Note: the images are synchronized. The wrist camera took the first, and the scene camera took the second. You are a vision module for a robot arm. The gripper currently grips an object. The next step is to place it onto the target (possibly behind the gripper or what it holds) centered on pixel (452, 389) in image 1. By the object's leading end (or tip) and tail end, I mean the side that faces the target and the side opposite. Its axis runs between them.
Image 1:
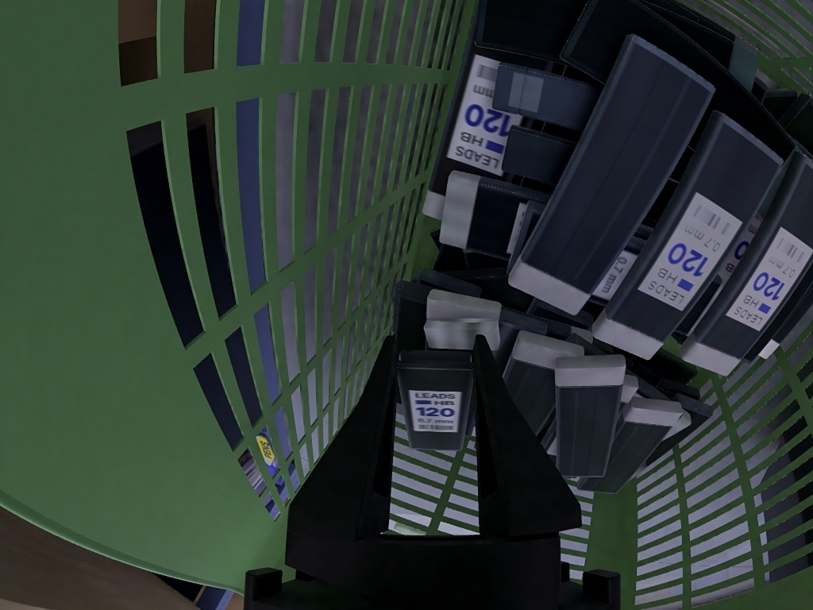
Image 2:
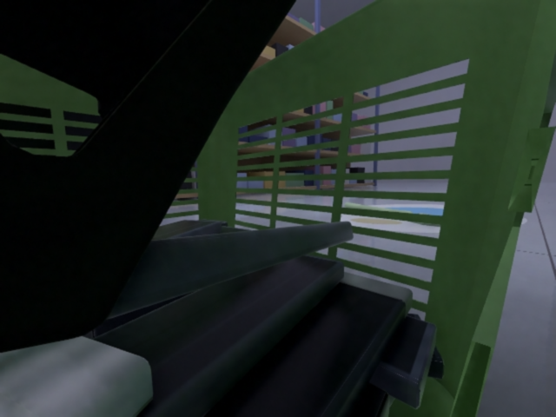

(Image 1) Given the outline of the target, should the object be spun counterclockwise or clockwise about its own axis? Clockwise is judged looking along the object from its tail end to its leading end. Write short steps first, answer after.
Across its leading end, its midline runs from (405, 401) to (467, 404)
Matched to the target, that would run from (404, 401) to (467, 404)
So it's rolled about 2° counterclockwise
Final answer: Clockwise
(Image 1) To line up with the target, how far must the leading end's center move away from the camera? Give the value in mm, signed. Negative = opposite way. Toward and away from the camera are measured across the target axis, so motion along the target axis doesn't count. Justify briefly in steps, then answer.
Image 1: leading end at (436, 403), target at (452, 389)
Image 2: leading end at (253, 261), target at (246, 293)
Let g be the gap along the axis, d the offset away from image 1's camera, and s the offset to the right in image 1
s ≈ -5.5 mm
In image 1 it looks 8.9 mm out along the axis: 0.8 g + 0.61 d + 0.01 s = 8.9
In image 2 it looks 2.6 mm across the axis (right is positive): 0.78 d - 0.62 s = 2.6
Solving: g = 12.0 mm, d = -1.0 mm
Final answer: +1.0
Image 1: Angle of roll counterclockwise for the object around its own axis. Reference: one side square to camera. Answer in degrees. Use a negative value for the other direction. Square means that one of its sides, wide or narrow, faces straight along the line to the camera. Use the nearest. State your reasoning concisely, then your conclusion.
Across its leading end, its midline runs from (405, 401) to (467, 404)
Square to the camera, that would run from (404, 401) to (467, 404)
So it's rolled about 2° counterclockwise
Final answer: +2
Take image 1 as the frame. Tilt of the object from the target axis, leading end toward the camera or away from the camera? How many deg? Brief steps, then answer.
If it were straight, the object would be seen about 55° from end-on
It's seen about 61° from end-on
Its tail end leans 61 - 55 = 6° away from the camera, so its leading end points toward the camera
Final answer: Toward, 6°
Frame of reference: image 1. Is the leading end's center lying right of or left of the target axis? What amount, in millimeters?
Left, 5.5 mm
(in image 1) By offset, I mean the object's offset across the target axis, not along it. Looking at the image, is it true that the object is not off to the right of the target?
Yes
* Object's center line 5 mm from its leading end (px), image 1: (435, 411)
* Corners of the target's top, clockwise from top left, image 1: (425, 321), (495, 336), (471, 438), (421, 425)
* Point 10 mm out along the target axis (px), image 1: (447, 404)
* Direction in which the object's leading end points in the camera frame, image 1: [0.09, -0.72, 0.69]
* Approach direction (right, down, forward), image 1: [0.33, -0.60, 0.73]
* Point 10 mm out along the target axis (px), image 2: (244, 262)
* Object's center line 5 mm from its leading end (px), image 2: (251, 243)
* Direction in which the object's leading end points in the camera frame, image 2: [0.14, 0.98, -0.11]
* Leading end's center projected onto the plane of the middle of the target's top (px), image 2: (255, 300)
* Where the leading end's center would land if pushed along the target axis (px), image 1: (442, 385)
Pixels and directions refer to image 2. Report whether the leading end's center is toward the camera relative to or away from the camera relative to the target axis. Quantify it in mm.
Toward, 4.9 mm
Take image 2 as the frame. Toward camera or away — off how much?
4.9 mm toward the camera.
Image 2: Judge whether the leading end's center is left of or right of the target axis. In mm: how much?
Right, 2.7 mm
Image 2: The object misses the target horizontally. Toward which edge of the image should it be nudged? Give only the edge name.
left
